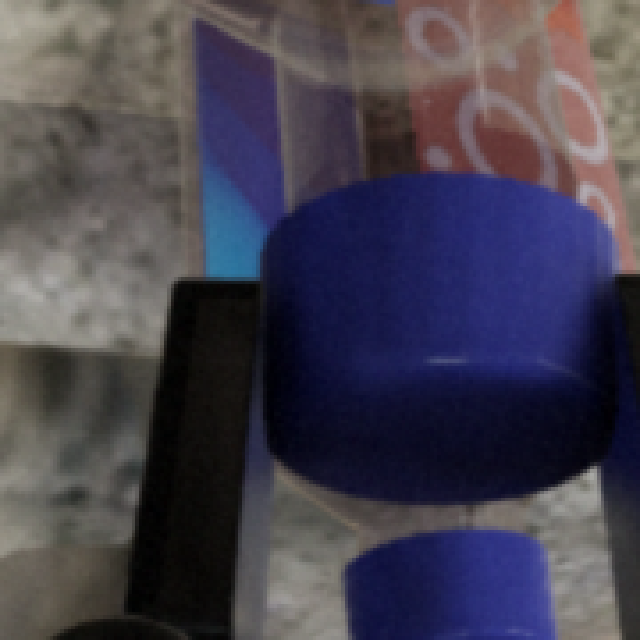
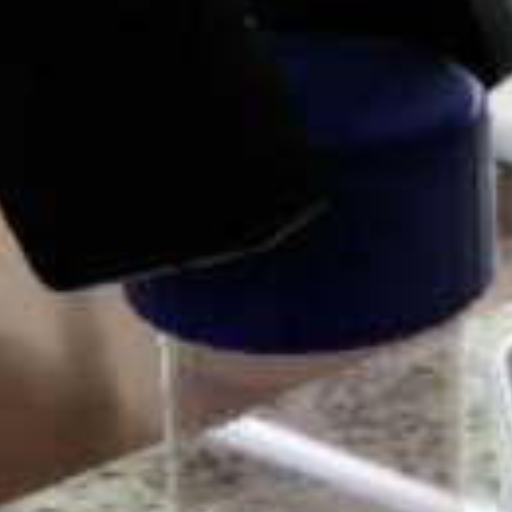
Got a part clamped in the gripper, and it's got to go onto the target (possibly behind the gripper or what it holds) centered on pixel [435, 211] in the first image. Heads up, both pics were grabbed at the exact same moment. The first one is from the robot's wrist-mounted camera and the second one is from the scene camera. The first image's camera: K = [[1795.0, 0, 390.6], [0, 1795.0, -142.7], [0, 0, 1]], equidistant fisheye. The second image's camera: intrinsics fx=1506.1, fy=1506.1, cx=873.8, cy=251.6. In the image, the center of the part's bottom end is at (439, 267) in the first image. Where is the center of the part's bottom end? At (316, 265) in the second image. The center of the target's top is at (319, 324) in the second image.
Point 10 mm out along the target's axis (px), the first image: (448, 309)
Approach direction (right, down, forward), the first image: [-0.10, -0.72, 0.69]
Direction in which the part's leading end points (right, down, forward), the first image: [0.00, -0.74, 0.67]
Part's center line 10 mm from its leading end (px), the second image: (309, 161)
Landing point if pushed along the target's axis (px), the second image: (318, 325)
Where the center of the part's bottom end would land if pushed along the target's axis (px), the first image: (432, 211)
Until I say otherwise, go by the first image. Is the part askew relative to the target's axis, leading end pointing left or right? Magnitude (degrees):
6° right
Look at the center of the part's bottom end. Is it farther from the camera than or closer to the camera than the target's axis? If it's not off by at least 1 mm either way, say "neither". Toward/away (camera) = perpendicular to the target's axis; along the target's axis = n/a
neither
